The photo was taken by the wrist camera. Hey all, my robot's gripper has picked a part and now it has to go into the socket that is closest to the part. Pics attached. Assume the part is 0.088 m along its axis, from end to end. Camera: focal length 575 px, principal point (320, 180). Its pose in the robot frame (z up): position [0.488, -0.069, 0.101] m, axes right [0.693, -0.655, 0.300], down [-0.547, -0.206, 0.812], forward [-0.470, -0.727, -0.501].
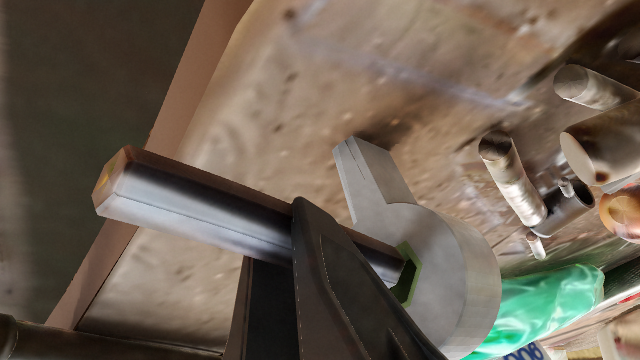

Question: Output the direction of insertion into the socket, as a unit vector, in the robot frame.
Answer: [0.00, -1.00, 0.00]
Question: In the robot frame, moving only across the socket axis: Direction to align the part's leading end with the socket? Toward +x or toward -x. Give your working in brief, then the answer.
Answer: Move toward the bottom of the picture ≈ 2.5 mm, along [-0.57, 0.00, 0.82]
Move further from the camera ≈ 0.0 mm, along [-0.82, 0.00, -0.57]
x: 2.5 × -0.57 + 0.0 × -0.82 = -1.4 mm
Final answer: -x
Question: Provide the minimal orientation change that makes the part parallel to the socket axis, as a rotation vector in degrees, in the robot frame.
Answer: [7, 0, 1]
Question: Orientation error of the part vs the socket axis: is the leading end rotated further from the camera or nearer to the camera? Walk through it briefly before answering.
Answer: Leading end at (389, 272)
50 mm back along its center line: (261, 229)
If it were straight, that would be at (264, 252)
The difference has a component of 8.4 px further from the camera
At about 2.96 px/mm, that's 8.4 / 2.96 = 2.8 mm
Its back end leans asin(2.8 / 50) = 3° that way, so its leading end points nearer to the camera
Final answer: nearer
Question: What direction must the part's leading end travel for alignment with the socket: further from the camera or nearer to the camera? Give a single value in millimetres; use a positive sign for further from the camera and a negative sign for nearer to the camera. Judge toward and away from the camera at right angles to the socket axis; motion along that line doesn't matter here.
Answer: 0.0
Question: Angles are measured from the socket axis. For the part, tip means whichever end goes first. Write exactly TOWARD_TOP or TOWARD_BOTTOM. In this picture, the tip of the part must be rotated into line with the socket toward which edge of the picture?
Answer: TOWARD_TOP
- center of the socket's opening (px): (392, 281)
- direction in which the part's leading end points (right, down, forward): [0.68, 0.31, 0.67]
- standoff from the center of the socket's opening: 2.2 mm
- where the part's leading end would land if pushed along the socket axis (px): (393, 272)
